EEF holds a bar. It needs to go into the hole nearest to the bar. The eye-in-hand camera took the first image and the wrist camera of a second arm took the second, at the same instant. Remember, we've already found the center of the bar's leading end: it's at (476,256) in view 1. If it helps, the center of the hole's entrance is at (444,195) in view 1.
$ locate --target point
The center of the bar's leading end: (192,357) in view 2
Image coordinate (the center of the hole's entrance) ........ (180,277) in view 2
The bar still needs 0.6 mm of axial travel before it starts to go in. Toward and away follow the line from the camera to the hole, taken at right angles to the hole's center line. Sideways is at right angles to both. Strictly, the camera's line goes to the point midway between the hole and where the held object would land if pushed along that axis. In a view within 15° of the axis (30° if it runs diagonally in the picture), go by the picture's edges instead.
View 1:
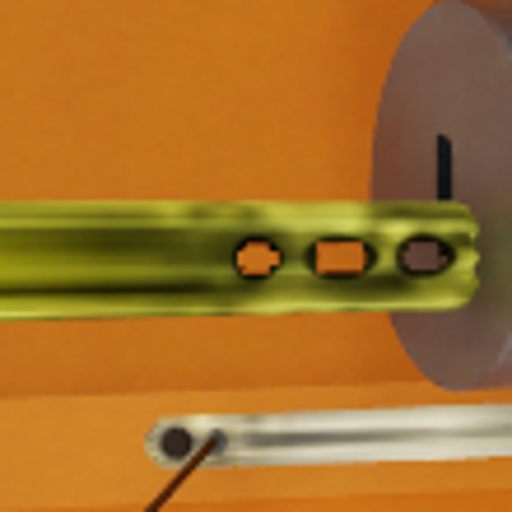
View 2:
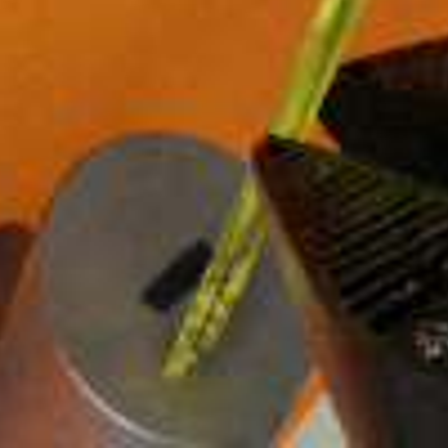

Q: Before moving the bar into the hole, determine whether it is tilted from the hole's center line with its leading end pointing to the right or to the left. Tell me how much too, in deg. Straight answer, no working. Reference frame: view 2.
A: 1.1° right

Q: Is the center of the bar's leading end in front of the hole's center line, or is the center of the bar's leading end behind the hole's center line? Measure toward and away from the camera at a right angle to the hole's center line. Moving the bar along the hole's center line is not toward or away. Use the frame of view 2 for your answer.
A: in front

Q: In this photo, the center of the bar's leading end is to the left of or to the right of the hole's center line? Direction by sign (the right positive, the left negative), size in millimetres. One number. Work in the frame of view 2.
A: 7
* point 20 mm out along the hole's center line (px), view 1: (300,196)
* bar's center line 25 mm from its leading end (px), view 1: (285,258)
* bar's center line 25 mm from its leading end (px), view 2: (226,278)
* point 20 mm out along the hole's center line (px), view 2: (206,217)
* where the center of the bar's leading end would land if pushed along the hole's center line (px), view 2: (191,359)
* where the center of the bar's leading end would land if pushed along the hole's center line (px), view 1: (480,255)

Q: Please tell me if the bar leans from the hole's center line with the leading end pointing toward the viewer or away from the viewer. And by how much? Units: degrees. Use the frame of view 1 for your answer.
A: 1.4° toward

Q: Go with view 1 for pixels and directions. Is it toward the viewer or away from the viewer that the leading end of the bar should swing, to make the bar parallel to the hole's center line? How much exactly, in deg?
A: 1.4° away
